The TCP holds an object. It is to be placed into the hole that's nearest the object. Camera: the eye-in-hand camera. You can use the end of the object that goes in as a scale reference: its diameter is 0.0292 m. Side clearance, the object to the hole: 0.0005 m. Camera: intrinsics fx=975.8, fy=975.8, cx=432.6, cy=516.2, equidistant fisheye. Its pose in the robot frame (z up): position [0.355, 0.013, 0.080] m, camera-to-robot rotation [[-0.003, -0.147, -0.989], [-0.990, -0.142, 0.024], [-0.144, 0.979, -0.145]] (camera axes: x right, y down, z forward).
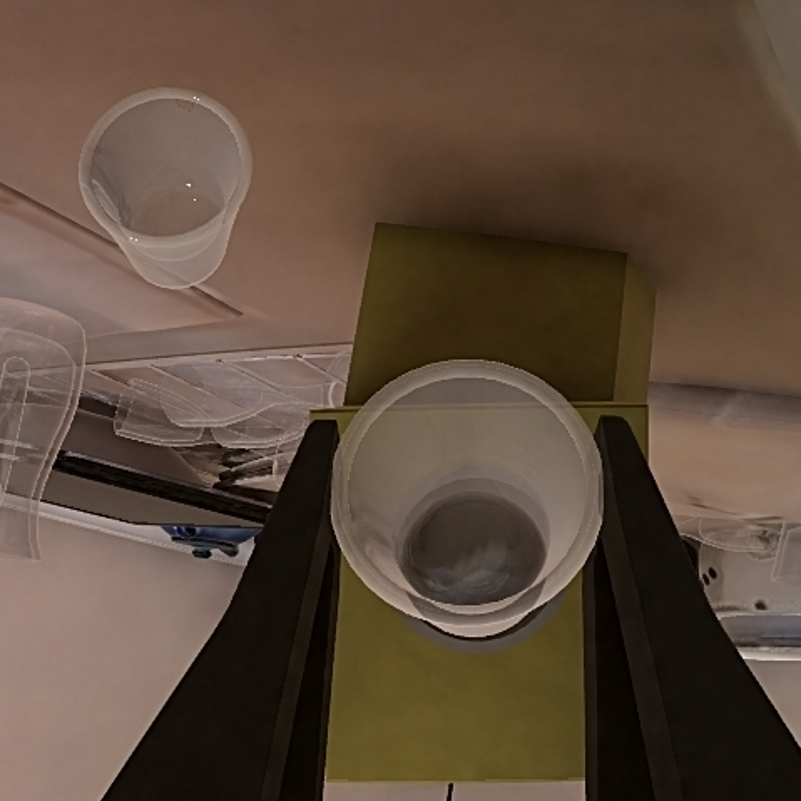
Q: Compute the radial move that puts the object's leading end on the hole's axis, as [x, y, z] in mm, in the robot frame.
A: [-0.2, -0.5, 0.6]
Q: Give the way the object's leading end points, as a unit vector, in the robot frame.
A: [-0.99, -0.07, 0.09]
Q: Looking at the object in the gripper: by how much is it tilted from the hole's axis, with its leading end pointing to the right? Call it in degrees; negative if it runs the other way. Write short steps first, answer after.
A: Leading end at (474, 567)
50 mm back along its center line: (466, 487)
If it were straight, that would be at (473, 641)
The difference has a component of 8.4 px to the left
At about 8.25 px/mm, that's 8.4 / 8.25 = 1.0 mm
Its rear end leans asin(1.0 / 50) = 1° that way, so its leading end points to the right
Answer: 1
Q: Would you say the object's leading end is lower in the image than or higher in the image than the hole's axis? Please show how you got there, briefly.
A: Leading end at (474, 567), hole at (476, 560)
Gap along the axis ≈ 9.9 mm
Pushed straight in, it lands at (474, 557)
Its miss has a component of 3.5 px toward the top of the picture
Scale that way ≈ 5.43 px/mm
Offset = 3.5 / 5.43 = 0.6 mm
Answer: Higher
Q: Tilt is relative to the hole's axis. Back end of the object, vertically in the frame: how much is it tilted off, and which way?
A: 22°, up
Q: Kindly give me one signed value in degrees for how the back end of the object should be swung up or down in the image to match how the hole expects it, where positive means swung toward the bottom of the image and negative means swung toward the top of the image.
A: +22°
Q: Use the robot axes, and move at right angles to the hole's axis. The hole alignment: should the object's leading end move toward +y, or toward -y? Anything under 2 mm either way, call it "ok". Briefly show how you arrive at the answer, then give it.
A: Move to the right ≈ 0.4 mm, along [0.04, -0.99, -0.13]
Move toward the bottom of the picture ≈ 0.7 mm, along [-0.27, -0.14, 0.95]
y: 0.4 × -0.99 + 0.7 × -0.14 = -0.5 mm
Answer: ok
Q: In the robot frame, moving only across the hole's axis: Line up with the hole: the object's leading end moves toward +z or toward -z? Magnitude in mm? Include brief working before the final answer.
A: Move to the right ≈ 0.4 mm, along [0.04, -0.99, -0.13]
Move toward the bottom of the picture ≈ 0.7 mm, along [-0.27, -0.14, 0.95]
z: 0.4 × -0.13 + 0.7 × 0.95 = 0.6 mm
Answer: 0.6 mm +z
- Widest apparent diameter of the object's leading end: 143 px
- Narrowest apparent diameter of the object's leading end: 139 px
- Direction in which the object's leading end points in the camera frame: [0.06, 0.24, 0.97]
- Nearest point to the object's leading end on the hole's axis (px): (476, 570)
